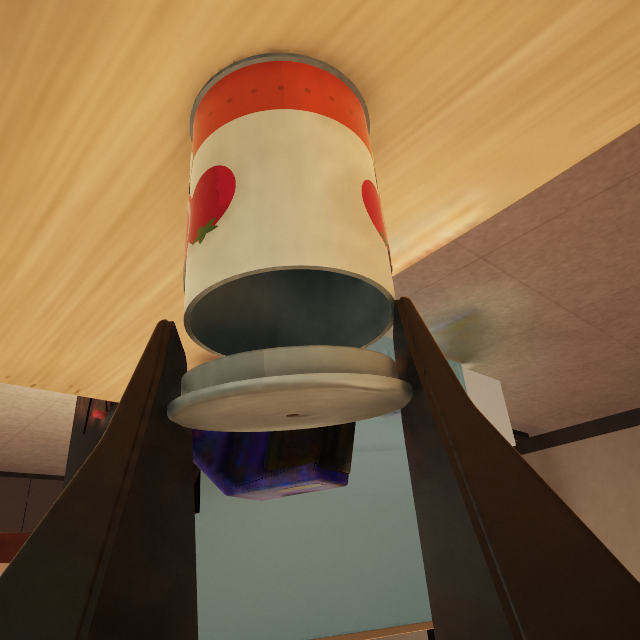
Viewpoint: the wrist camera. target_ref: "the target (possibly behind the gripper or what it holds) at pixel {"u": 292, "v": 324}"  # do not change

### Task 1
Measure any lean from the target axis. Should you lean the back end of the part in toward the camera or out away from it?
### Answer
toward
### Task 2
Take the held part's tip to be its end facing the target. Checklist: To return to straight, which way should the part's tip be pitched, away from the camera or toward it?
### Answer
The tip should be pitched 8° away from the camera.
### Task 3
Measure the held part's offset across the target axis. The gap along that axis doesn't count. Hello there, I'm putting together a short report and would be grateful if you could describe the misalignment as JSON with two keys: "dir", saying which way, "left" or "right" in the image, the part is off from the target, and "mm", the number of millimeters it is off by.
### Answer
{"dir": "left", "mm": 0.9}
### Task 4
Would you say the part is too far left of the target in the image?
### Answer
Yes
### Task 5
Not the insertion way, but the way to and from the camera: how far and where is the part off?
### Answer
2.2 mm too close to the camera
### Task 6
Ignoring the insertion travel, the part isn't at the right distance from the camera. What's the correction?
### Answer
Move it farther from the camera.
